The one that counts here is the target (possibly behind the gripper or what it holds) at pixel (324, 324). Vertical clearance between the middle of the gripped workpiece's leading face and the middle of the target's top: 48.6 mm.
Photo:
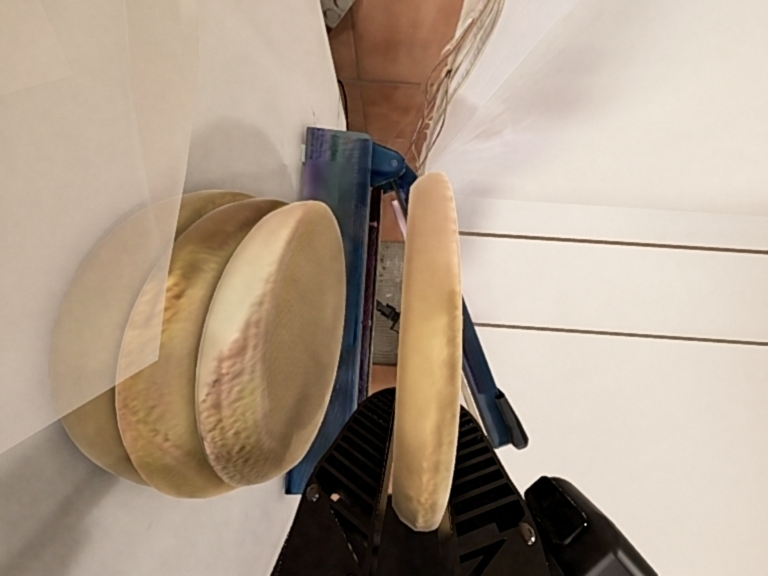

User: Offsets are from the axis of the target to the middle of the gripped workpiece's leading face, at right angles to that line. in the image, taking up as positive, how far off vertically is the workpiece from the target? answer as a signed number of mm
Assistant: +1.1 mm
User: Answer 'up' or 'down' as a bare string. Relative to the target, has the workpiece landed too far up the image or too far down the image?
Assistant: up
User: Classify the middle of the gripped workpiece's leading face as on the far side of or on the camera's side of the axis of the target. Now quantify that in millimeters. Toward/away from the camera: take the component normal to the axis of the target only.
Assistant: Unclear from this view: somewhere between 28.0 mm to the camera's side and 17.0 mm to the camera's side. I'd look again from closer, or from another side.
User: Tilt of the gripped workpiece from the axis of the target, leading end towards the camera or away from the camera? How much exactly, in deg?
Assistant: Away, 6°
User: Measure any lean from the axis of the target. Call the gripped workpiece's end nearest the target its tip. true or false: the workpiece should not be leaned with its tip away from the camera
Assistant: true
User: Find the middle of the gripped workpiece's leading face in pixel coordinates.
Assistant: (404, 327)
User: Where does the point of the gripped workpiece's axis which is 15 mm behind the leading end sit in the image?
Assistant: (431, 329)
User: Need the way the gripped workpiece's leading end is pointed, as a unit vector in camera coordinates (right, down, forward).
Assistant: [-0.99, -0.05, 0.11]
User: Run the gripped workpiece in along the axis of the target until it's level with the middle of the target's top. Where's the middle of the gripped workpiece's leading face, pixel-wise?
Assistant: (316, 321)
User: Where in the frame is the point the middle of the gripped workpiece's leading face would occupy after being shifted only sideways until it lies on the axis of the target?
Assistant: (401, 329)
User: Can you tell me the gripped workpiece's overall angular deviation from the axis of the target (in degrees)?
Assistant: 6°
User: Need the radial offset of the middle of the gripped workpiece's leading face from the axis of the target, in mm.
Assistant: 18.5 mm
